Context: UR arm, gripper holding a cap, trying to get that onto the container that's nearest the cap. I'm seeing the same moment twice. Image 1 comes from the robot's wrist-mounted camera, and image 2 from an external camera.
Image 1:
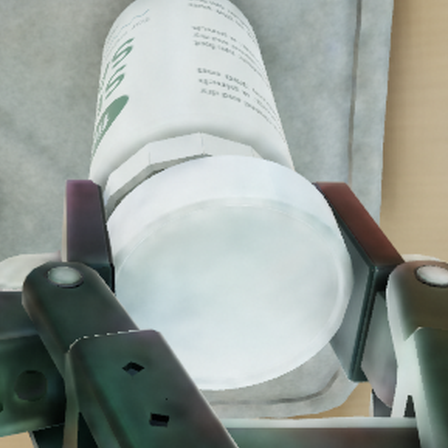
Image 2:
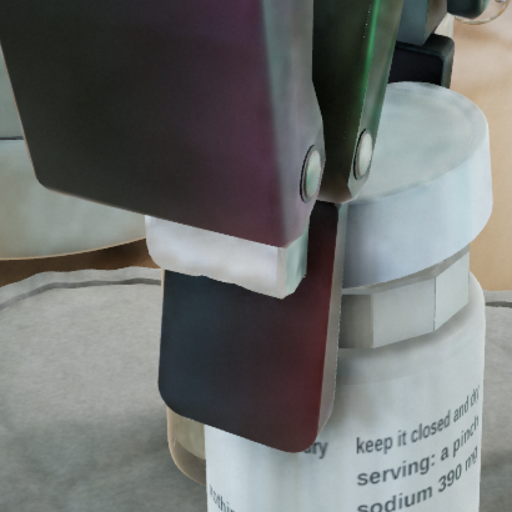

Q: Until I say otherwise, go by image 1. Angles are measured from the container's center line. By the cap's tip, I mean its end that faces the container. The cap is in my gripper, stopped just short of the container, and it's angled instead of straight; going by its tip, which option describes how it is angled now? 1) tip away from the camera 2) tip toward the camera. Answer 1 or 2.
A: 2
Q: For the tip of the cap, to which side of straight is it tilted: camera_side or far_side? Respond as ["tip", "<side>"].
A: ["tip", "camera_side"]
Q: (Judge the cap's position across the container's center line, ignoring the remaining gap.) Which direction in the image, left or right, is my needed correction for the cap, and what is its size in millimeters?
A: Left, 3.6 mm
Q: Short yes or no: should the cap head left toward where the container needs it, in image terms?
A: Yes
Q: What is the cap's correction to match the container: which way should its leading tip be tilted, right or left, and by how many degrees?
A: Right, 3 degrees
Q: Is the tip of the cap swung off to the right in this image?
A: No.
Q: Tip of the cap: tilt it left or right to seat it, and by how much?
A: Right by 3°
